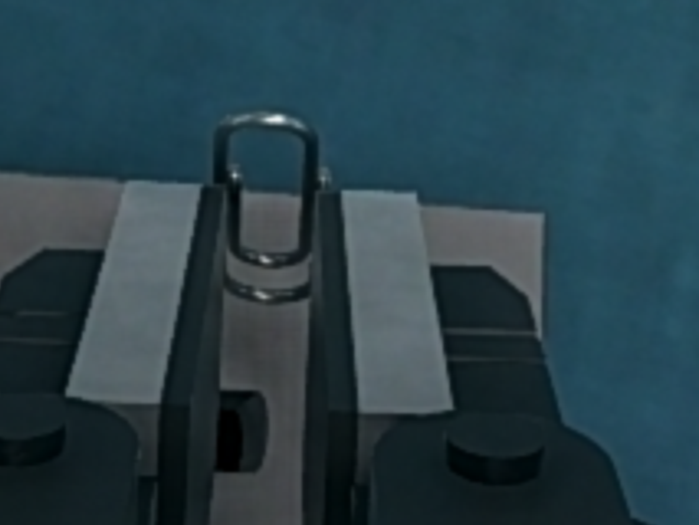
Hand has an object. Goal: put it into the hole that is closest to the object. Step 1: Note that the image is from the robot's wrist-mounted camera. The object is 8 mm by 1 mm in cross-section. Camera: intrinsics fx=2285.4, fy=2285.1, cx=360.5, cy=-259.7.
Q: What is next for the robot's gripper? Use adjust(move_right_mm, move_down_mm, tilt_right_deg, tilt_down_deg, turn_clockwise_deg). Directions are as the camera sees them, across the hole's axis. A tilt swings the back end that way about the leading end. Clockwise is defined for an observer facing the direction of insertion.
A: adjust(-5.8, 9.0, 6, 17, -3)
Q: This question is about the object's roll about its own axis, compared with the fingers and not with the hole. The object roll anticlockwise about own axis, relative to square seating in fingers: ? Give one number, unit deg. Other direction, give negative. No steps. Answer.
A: -2
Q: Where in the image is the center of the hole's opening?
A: (181, 427)
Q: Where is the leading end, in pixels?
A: (267, 299)
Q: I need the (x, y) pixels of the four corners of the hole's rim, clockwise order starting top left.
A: (97, 381), (270, 391), (265, 474), (90, 464)
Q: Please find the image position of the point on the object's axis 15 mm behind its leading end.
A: (269, 209)
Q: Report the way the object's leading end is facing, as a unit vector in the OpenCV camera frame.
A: [-0.04, 0.61, 0.79]
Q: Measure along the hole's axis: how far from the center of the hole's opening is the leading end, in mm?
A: Hard to tell from nearly end-on: probably 0 to 14 mm. A side view would settle it.
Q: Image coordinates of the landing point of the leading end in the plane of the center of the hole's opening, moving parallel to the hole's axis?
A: (261, 304)
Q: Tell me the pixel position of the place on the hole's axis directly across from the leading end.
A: (185, 424)
